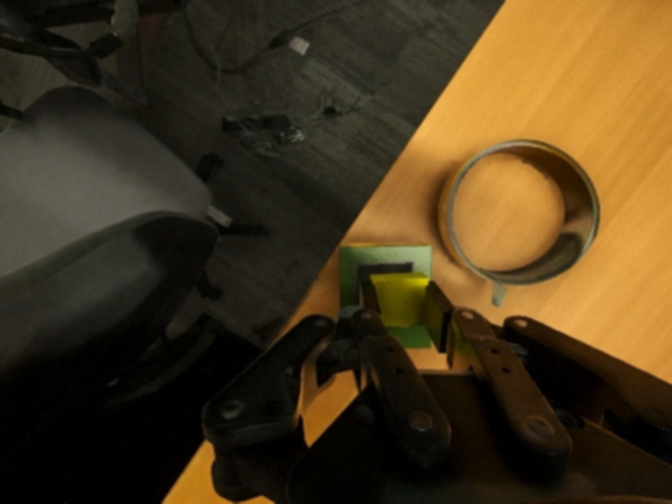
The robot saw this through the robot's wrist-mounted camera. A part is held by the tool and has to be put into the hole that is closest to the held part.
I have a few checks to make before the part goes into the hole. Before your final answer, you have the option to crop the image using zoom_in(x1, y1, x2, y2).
zoom_in(330, 230, 490, 390)
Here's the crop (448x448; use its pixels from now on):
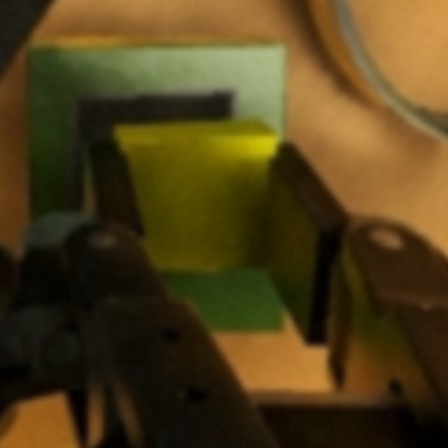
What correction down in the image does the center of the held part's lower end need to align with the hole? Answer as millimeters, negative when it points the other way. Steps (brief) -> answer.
Leading end at [180, 182], hole at [150, 163]
Gap along the axis ≈ 4.4 mm
Pushed straight in, it lands at [177, 177]
Its miss has a component of 13.7 px down in the image
Scale that way ≈ 4.67 px/mm
Offset = 13.7 / 4.67 = 2.9 mm
Final answer: -2.9
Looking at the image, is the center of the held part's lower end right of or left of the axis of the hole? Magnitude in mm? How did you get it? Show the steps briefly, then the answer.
Leading end at [180, 182], hole at [150, 163]
Gap along the axis ≈ 4.4 mm
Pushed straight in, it lands at [177, 177]
Its miss has a component of 27.5 px right
Scale that way ≈ 4.79 px/mm
Offset = 27.5 / 4.79 = 5.7 mm
Final answer: right, 5.7 mm
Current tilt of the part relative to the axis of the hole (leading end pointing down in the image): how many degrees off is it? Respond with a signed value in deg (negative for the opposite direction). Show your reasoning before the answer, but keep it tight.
Leading end at [180, 182]
10 mm back along its center line: [189, 197]
If it were straight, that would be at [187, 193]
The difference has a component of 3.7 px down in the image
At about 5.07 px/mm, that's 3.7 / 5.07 = 0.7 mm
Its tail end leans asin(0.7 / 10) = 4° that way, so its leading end points up in the image
Final answer: -4
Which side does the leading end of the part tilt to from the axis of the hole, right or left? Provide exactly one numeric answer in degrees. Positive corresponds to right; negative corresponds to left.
-2
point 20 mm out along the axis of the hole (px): [161, 185]
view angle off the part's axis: 20 deg
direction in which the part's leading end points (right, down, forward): [0.02, -0.16, 0.99]
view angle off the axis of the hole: 13 deg
